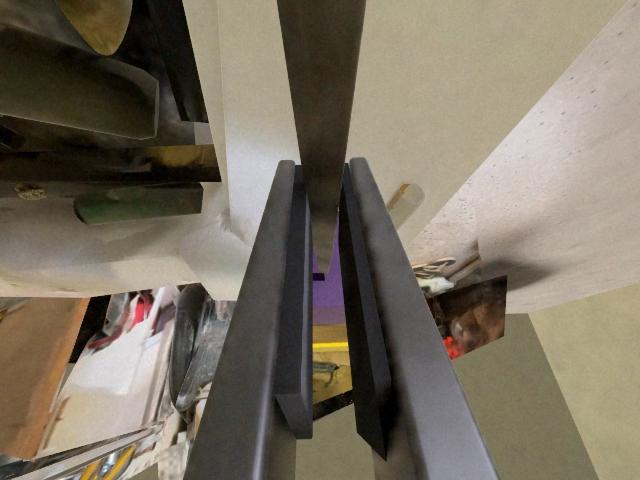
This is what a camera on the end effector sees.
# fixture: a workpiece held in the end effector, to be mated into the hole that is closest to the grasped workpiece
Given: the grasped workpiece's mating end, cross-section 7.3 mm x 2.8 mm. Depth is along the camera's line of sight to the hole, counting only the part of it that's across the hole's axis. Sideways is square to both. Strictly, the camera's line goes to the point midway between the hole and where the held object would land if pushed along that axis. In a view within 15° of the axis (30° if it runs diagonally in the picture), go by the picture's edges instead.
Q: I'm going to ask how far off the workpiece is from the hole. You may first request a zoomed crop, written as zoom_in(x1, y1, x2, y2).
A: zoom_in(280, 220, 380, 320)
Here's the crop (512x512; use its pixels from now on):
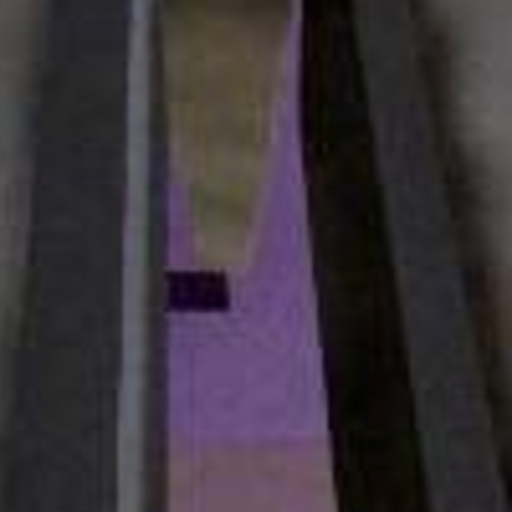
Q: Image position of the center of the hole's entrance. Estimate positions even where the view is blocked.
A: (191, 291)
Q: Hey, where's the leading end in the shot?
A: (224, 262)
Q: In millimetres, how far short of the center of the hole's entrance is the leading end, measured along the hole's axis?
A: 10.8 mm
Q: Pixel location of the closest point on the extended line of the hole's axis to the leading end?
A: (207, 259)
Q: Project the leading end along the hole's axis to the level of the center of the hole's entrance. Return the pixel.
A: (206, 293)
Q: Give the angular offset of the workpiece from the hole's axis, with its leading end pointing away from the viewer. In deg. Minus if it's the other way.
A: 17
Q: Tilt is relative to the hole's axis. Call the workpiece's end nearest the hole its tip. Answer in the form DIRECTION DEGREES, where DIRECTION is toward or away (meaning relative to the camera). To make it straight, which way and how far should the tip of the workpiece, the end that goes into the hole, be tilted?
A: toward 17
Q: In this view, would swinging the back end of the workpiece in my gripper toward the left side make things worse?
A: Yes
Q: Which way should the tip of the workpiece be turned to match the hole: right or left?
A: Left
